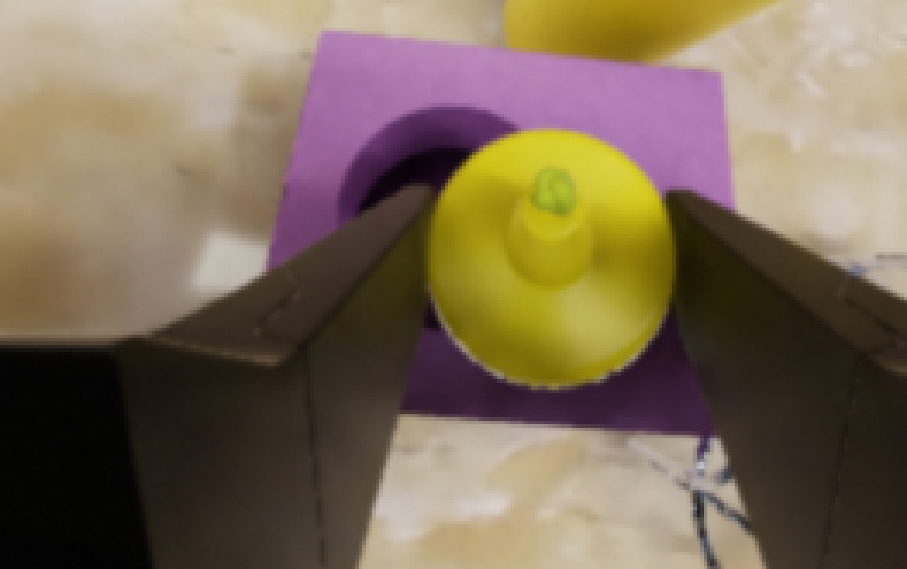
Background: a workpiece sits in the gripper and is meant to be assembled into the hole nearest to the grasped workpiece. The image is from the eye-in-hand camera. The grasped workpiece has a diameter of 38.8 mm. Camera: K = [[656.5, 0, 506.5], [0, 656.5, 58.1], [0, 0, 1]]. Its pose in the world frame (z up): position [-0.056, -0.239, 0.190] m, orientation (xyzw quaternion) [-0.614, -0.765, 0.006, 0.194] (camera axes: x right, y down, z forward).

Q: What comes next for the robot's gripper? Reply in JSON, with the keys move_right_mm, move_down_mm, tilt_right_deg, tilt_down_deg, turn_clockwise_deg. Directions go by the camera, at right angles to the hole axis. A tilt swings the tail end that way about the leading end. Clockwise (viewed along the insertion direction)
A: {"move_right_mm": -16.8, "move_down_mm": -11.6, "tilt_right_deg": 8, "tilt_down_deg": -1, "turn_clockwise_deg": 0}
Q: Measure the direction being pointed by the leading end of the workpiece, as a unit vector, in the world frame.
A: [0.15, 0.36, -0.92]
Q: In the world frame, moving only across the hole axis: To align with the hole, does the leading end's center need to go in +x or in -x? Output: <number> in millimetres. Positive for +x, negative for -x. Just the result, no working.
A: -8.6
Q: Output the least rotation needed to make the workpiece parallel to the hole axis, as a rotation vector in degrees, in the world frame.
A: [-8, -2, -2]
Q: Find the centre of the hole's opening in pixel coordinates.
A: [451, 209]
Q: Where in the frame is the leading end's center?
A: [549, 262]
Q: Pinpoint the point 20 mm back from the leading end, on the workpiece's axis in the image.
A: [550, 237]
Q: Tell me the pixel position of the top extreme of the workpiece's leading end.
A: [546, 153]
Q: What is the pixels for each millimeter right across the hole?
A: 5.2
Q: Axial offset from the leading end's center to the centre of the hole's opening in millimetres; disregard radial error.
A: Can't tell exactly when looking along the axis: roughly 0 to 13 mm. A side view would help.
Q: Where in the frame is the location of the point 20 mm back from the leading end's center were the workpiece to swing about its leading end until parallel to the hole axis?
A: [570, 235]
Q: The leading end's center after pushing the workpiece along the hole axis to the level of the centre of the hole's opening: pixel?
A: [540, 273]
